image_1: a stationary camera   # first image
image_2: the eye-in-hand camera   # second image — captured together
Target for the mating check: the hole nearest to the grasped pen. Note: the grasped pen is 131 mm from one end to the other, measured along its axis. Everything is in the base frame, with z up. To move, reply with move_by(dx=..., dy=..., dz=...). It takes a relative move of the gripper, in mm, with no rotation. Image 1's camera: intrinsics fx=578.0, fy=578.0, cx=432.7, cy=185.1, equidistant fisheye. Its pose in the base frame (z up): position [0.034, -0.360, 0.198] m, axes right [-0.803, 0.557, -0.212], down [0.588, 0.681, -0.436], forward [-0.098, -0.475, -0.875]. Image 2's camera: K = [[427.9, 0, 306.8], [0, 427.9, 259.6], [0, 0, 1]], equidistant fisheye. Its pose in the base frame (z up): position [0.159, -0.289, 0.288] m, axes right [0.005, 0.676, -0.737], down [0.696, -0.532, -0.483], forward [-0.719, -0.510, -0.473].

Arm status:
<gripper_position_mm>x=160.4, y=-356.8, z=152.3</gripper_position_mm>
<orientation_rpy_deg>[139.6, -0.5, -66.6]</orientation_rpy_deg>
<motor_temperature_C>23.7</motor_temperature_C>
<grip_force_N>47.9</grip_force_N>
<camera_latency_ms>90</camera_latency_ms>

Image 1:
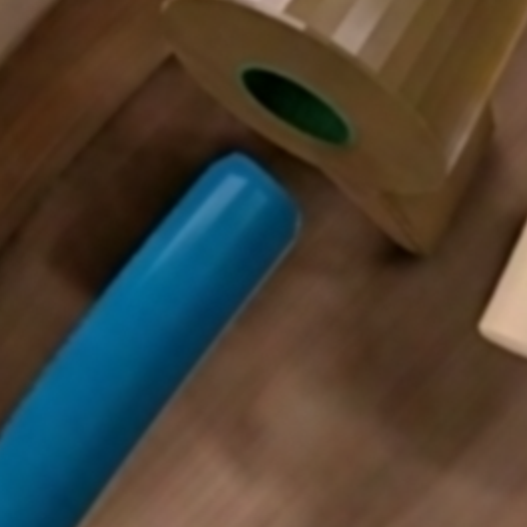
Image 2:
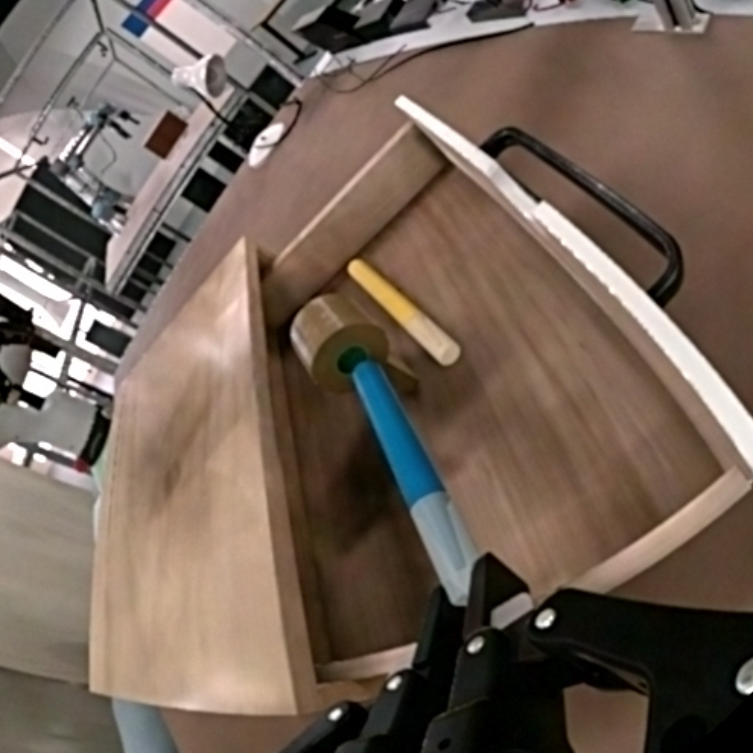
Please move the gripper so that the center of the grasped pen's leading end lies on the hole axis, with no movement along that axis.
move_by(dx=0.9, dy=-1.7, dz=1.4)

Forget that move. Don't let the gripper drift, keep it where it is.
move_by(dx=0.0, dy=0.0, dz=0.0)
